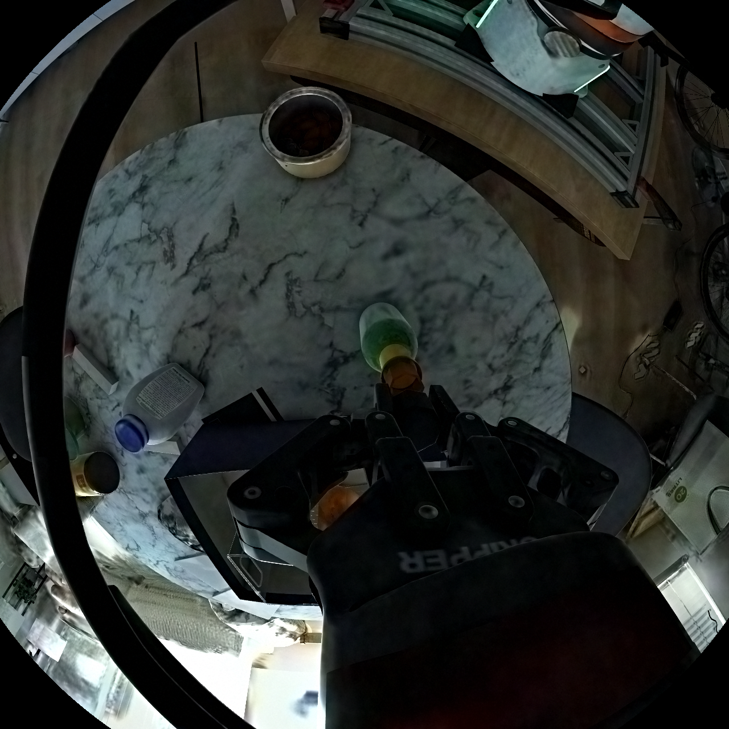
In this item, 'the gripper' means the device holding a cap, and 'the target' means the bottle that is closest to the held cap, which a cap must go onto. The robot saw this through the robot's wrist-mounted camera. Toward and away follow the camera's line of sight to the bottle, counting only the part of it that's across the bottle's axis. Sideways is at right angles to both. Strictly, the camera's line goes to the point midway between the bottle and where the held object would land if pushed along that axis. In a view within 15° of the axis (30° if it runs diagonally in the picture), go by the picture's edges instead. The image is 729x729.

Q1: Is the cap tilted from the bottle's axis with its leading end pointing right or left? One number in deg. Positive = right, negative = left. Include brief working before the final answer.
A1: Leading end at (408, 410)
20 mm back along its center line: (415, 430)
If it were straight, that would be at (415, 430)
The difference has a component of 0.2 px right
At about 2.07 px/mm, that's 0.2 / 2.07 = 0.1 mm
Its back end leans asin(0.1 / 20) = 0° that way
=> 0
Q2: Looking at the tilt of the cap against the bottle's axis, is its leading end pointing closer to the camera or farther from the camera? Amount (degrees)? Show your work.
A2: Leading end at (408, 410)
20 mm back along its center line: (415, 430)
If it were straight, that would be at (415, 430)
The difference has a component of 0.3 px closer to the camera
At about 1.68 px/mm, that's 0.3 / 1.68 = 0.2 mm
Its back end leans asin(0.2 / 20) = 1° that way, so its leading end points farther from the camera
=> 1° farther
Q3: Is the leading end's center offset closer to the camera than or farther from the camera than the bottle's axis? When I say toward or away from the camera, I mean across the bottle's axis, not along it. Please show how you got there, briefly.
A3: Leading end at (408, 410), bottle at (406, 389)
Gap along the axis ≈ 19.2 mm
Pushed straight on, it lands at (403, 394)
Its miss has a component of 3.8 px farther from the camera
Scale that way ≈ 1.49 px/mm
Offset = 3.8 / 1.49 = 2.6 mm
=> Farther
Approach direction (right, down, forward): [-0.04, -0.35, 0.94]
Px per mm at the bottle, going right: 1.7
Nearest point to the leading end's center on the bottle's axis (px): (412, 404)
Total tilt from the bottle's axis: 1°
